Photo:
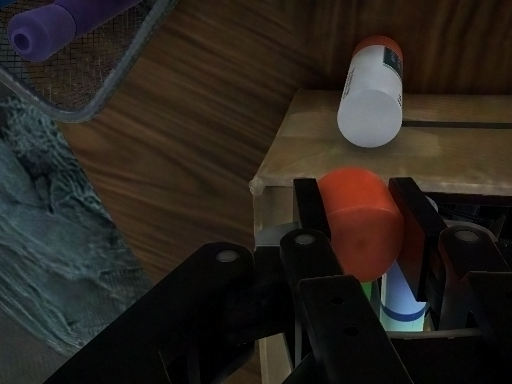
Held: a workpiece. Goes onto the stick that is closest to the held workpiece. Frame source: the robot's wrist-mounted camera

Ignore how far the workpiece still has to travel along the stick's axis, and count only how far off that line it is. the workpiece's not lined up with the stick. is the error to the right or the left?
to the left

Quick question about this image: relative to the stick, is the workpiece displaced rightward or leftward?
It's displaced leftward.

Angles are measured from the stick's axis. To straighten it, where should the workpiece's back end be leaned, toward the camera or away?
It should be leaned away from the camera.

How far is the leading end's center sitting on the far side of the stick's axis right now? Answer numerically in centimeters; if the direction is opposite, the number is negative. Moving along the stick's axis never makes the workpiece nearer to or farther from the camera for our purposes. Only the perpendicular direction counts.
0.65

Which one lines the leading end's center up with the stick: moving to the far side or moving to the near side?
near side

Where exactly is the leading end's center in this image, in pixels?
(348, 206)

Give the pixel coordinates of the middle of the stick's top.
(369, 119)

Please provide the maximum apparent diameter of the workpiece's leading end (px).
86 px

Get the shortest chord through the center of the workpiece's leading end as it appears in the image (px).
74 px

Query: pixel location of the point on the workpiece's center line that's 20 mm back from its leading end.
(358, 236)

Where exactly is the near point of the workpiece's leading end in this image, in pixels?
(353, 167)

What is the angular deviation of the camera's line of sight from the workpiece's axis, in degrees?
28 degrees

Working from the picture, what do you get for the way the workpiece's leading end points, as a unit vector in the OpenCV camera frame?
[0.01, -0.43, 0.90]

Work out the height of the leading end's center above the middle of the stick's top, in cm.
5.77 cm

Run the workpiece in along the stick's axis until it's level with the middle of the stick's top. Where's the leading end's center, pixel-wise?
(360, 132)

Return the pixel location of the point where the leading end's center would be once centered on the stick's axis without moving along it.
(359, 190)

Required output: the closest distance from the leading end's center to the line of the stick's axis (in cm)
0.70 cm

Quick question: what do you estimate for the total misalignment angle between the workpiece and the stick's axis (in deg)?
14 degrees
